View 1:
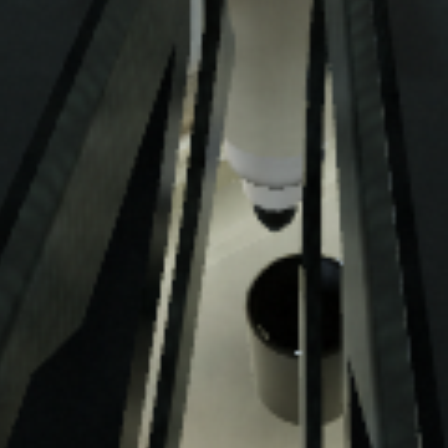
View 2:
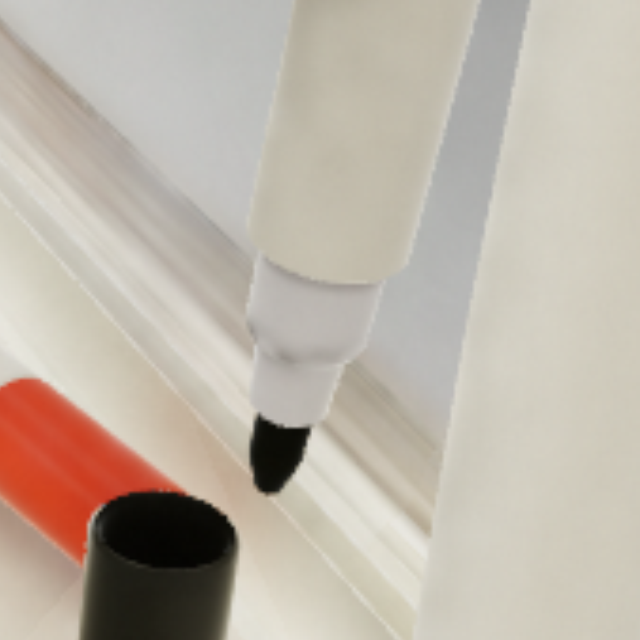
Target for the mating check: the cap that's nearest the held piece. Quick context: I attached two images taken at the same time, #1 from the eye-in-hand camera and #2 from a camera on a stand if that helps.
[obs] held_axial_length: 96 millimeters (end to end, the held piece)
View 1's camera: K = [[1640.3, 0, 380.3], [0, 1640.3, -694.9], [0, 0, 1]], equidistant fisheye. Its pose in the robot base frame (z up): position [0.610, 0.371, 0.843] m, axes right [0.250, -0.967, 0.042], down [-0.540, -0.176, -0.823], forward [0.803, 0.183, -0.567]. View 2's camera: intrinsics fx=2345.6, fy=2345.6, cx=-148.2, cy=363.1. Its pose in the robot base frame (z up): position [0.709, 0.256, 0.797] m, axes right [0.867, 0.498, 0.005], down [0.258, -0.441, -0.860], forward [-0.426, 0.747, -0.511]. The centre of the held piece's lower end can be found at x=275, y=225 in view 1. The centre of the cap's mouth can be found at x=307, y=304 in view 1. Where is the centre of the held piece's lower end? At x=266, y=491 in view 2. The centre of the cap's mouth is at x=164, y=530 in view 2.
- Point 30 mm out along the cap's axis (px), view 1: x=309, y=162
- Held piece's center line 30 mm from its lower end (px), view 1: x=276, y=32
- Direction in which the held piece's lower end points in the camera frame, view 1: [-0.05, 0.88, 0.48]
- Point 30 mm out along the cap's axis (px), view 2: x=198, y=144
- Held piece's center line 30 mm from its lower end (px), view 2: x=359, y=109
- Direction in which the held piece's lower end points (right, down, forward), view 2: [-0.10, 0.84, 0.54]
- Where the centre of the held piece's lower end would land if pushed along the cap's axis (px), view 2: x=263, y=522
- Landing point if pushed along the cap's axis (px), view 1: x=275, y=236

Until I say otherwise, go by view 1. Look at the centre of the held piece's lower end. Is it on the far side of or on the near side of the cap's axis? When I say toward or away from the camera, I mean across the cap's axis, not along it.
Far side

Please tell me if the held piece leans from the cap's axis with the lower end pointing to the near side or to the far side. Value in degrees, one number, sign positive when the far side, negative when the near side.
-6

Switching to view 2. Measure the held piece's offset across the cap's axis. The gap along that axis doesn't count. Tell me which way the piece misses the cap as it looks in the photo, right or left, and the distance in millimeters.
Right, 6.8 millimeters

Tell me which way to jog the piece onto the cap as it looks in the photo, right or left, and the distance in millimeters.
Left, 6.8 millimeters
